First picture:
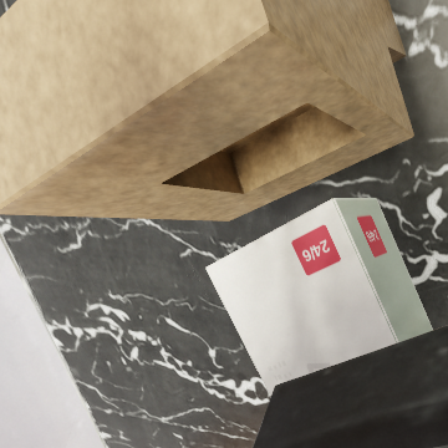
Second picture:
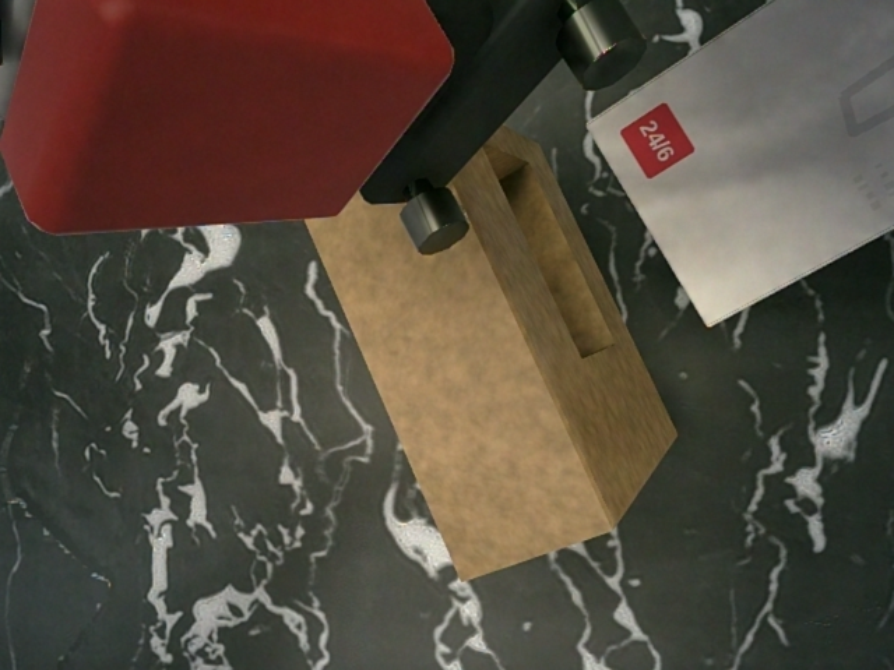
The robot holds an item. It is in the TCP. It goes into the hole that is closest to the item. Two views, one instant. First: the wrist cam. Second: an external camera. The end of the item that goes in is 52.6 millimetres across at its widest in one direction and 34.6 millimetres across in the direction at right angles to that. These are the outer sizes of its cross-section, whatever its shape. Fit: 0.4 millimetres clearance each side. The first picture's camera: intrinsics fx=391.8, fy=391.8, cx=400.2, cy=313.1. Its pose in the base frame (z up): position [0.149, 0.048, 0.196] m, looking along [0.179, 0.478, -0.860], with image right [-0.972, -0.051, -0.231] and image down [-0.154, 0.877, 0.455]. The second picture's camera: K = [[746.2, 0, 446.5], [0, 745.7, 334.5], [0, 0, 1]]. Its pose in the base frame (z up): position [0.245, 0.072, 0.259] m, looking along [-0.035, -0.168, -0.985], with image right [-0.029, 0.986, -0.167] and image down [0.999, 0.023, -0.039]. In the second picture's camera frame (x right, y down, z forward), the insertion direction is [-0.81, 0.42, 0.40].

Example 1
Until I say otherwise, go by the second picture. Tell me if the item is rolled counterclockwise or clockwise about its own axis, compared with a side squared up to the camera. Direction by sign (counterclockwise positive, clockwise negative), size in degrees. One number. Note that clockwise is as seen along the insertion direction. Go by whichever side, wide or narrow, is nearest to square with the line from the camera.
-8

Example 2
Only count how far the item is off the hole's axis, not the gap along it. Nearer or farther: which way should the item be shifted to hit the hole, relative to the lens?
Nearer

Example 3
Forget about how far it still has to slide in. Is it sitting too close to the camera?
No

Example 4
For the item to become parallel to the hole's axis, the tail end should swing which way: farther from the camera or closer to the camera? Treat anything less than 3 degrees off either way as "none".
closer

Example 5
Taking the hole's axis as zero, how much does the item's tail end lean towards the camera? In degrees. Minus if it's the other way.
-5

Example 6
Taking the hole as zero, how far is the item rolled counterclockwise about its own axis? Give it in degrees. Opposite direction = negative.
0
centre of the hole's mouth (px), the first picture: [268, 158]
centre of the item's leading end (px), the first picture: [294, 230]
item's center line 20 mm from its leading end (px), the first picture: [319, 284]
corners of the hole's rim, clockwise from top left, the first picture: [160, 183], [307, 102], [366, 135], [243, 194]
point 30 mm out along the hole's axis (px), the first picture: [300, 251]
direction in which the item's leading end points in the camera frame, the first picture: [-0.40, -0.90, -0.14]
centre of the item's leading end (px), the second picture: [651, 231]
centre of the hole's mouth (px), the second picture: [552, 250]
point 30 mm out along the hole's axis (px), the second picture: [669, 188]
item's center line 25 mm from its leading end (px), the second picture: [750, 172]
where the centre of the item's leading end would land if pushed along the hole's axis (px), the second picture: [572, 271]
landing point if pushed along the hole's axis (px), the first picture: [273, 169]

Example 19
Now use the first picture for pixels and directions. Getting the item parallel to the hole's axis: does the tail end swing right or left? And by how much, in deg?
7 degrees left

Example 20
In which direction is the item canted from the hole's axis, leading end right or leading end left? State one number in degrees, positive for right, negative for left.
-7

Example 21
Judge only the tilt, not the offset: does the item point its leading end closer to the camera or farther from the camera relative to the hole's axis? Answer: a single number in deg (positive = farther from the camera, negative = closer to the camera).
-1

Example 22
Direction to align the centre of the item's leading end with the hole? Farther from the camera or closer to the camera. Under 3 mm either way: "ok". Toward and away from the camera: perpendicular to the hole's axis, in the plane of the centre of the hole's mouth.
closer

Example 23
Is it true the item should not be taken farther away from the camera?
Yes
